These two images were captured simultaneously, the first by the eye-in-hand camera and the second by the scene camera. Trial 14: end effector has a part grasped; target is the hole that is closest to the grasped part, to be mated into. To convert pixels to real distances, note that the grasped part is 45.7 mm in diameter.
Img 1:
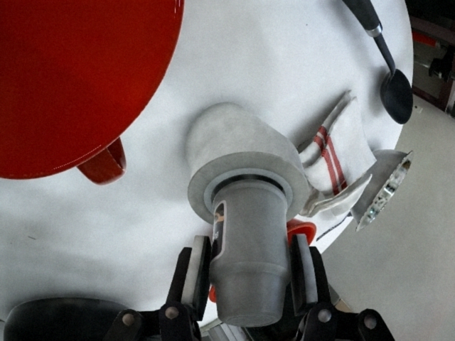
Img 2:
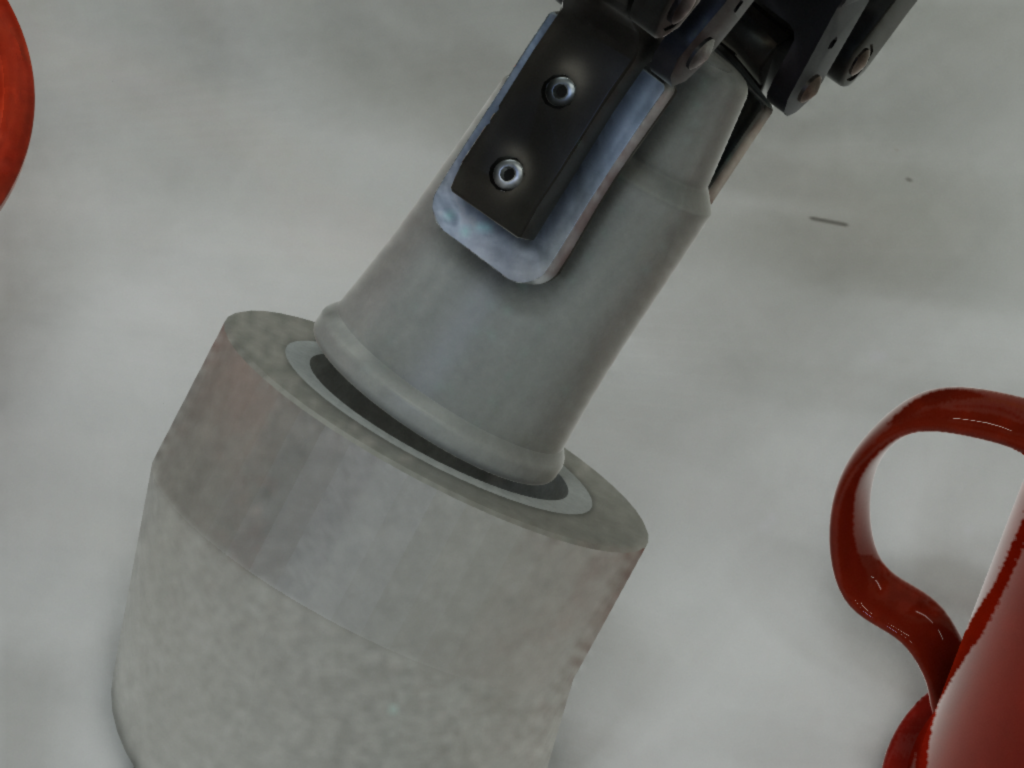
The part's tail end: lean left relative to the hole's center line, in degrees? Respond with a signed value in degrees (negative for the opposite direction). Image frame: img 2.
-6

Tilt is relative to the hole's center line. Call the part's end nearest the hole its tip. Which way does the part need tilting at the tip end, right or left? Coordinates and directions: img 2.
Right

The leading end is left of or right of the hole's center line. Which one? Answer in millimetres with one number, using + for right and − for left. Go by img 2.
-3

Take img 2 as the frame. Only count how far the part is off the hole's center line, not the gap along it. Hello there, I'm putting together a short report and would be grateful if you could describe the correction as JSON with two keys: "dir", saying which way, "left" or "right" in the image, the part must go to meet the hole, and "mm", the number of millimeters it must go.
{"dir": "right", "mm": 3}

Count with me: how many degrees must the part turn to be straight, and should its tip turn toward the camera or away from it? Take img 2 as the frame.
2 degrees, toward the camera.

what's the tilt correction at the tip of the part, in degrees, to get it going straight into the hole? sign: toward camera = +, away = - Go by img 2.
+2°

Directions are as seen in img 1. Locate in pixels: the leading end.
[249, 206]

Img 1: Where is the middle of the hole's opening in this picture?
[248, 201]

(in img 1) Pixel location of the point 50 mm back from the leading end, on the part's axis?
[251, 280]

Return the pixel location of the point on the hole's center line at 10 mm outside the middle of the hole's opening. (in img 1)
[248, 214]

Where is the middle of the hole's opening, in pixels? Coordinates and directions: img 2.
[439, 426]

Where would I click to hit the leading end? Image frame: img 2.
[430, 405]

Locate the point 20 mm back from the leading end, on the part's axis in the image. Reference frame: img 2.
[499, 303]

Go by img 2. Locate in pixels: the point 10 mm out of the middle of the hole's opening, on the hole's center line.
[468, 371]

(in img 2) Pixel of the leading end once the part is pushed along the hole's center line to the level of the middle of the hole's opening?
[424, 417]

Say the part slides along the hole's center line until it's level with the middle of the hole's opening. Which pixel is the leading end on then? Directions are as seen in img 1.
[249, 203]
